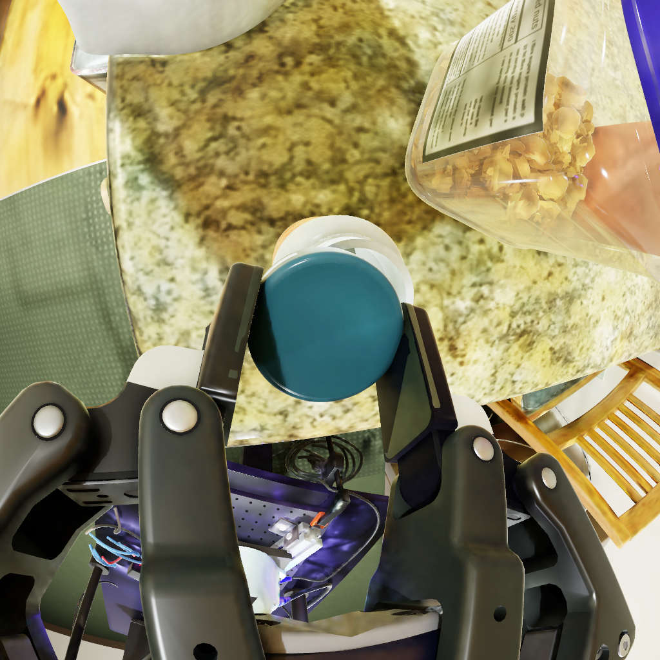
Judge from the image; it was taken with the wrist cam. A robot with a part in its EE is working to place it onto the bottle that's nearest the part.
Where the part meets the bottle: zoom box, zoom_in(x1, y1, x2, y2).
zoom_in(130, 120, 460, 450)
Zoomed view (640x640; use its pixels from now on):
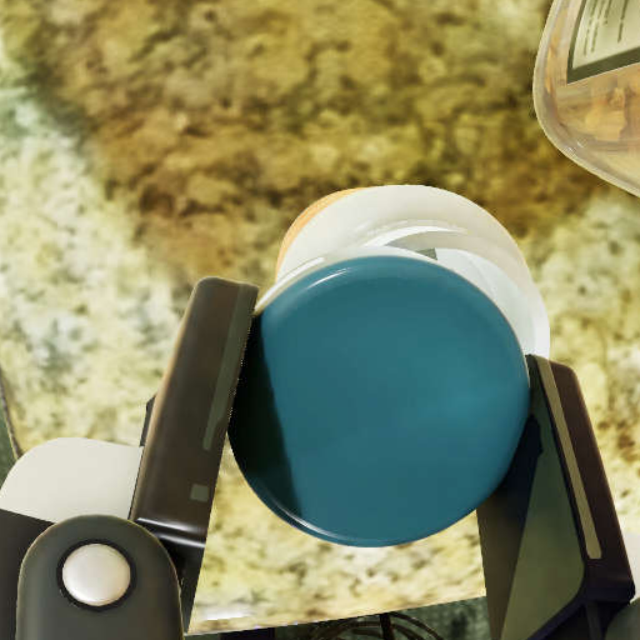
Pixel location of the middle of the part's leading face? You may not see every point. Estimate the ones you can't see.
(369, 382)
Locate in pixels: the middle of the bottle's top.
(438, 351)
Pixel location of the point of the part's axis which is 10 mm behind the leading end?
(379, 406)
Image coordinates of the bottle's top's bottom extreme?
(435, 463)
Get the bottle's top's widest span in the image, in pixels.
239
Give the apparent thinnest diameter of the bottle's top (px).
226
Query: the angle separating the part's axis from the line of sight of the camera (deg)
19
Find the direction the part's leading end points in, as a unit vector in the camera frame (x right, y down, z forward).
[-0.16, -0.33, 0.93]
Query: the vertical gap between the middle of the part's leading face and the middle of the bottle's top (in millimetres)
5.1
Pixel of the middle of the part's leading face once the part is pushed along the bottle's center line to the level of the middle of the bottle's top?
(365, 373)
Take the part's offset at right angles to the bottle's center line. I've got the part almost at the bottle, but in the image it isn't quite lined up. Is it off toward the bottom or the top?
bottom
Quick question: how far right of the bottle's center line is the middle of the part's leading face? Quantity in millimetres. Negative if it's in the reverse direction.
-11.2
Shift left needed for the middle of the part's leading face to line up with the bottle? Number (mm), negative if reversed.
-11.2
